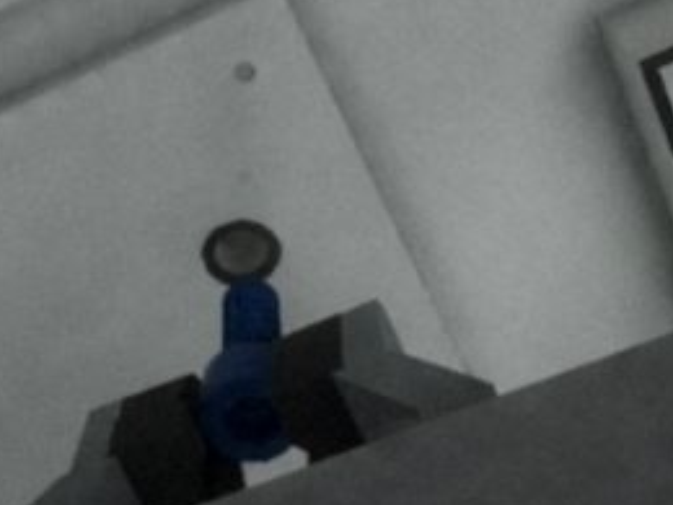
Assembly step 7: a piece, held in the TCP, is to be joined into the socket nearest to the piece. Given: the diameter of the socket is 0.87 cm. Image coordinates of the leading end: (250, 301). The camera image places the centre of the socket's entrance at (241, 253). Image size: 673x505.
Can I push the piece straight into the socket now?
No. Swing the piece's tail end 4° right and 2° to the far side, pivoting on its leading end. Shift the piece 0.6 mm left and 4.8 mm to the far side. Then push it straight in.
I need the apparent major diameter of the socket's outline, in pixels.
53
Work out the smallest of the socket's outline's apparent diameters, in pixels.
47
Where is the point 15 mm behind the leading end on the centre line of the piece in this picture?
(250, 359)
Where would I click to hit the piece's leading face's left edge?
(222, 304)
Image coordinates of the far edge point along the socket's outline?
(244, 277)
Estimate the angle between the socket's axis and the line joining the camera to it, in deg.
31
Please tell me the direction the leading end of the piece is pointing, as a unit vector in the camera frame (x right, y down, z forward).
[0.05, -0.34, 0.94]
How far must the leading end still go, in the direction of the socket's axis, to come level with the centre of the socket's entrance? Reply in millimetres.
22.1 mm
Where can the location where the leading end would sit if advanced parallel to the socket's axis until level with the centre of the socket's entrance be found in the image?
(241, 227)
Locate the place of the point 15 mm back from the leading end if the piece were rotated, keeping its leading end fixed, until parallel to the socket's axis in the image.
(258, 362)
